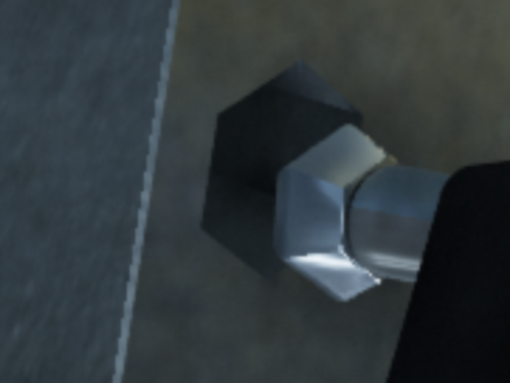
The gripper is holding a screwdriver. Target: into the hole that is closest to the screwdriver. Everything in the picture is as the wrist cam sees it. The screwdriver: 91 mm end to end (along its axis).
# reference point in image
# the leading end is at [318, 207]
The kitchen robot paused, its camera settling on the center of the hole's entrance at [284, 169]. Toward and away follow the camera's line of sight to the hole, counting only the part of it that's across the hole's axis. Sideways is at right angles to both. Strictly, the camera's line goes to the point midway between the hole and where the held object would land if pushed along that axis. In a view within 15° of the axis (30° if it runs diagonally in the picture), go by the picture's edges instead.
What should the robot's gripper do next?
Tilt the screwdriver's back end 6° toward the bottom of the picture and 8° to the far side, pivoting on its leading end. Move the screwdriver 1.7 mm toward the top of the picture and 2.3 mm to the far side. Then guide it straight in.
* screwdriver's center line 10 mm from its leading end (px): [409, 223]
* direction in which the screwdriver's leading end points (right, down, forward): [-0.62, 0.06, 0.78]
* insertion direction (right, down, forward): [-0.68, -0.09, 0.73]
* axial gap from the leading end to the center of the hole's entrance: 6.7 mm
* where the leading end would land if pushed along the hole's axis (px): [256, 185]
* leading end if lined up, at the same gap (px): [346, 191]
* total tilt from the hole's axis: 10°
